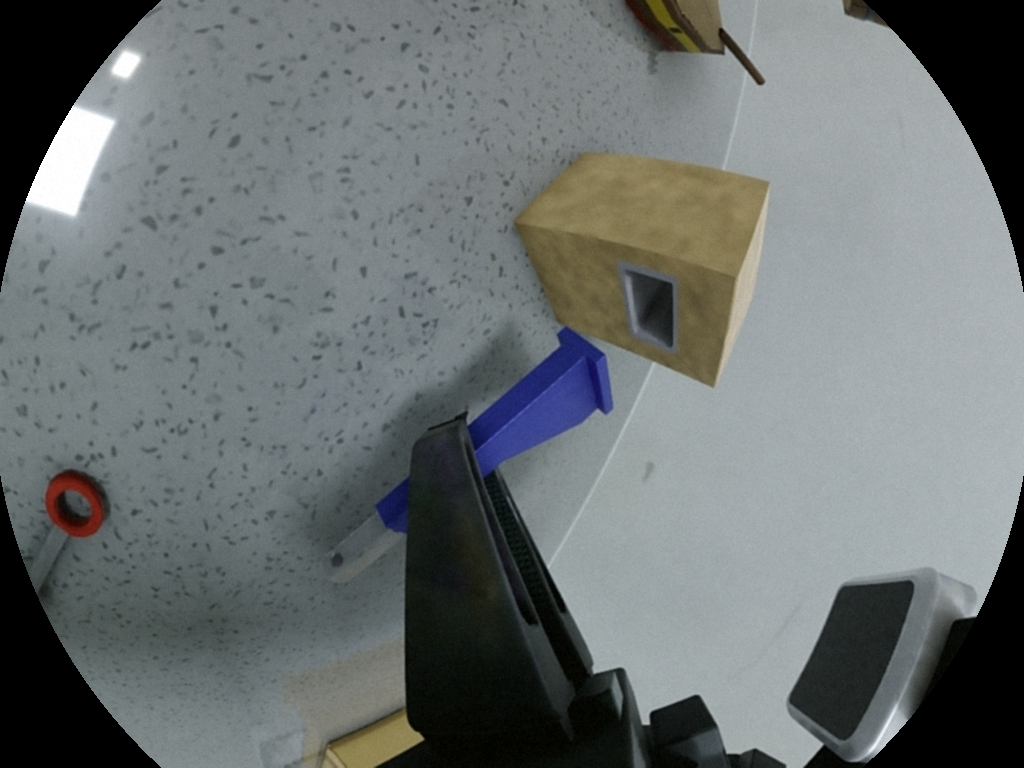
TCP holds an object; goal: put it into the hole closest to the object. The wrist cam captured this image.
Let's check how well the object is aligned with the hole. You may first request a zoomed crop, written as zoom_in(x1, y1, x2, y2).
zoom_in(210, 158, 820, 768)
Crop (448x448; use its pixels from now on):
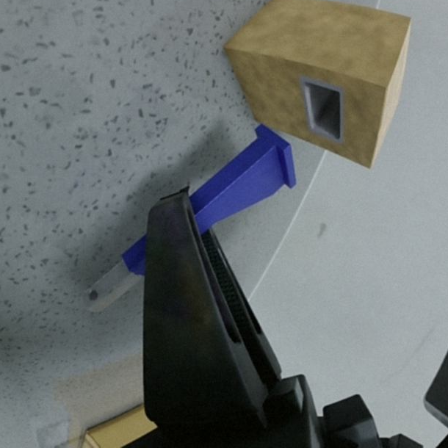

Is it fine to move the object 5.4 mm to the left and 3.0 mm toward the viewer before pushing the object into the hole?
No. That move goes the wrong way. Tilt the object's rear end 13 deg to the right and 2 deg toward the viewer, pivoting on its leading end. Shift the object 5.4 mm to the right and 3.0 mm toward the viewer. Then push it straight in.

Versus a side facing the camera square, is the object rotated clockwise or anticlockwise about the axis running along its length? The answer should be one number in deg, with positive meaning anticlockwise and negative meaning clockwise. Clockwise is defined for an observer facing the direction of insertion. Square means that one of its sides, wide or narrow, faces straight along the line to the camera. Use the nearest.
+29
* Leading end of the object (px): (281, 156)
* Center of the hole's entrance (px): (323, 112)
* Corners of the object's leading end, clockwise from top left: (261, 122), (291, 144), (297, 185), (273, 165)
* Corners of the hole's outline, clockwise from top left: (303, 81), (339, 92), (339, 140), (310, 128)
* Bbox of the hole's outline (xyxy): [303, 81, 339, 140]
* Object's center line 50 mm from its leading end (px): (190, 236)
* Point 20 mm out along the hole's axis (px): (303, 145)
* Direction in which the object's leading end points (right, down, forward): [0.75, -0.65, 0.12]
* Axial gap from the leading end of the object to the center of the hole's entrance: 28.5 mm
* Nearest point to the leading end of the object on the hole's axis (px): (293, 161)
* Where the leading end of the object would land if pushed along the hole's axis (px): (311, 109)
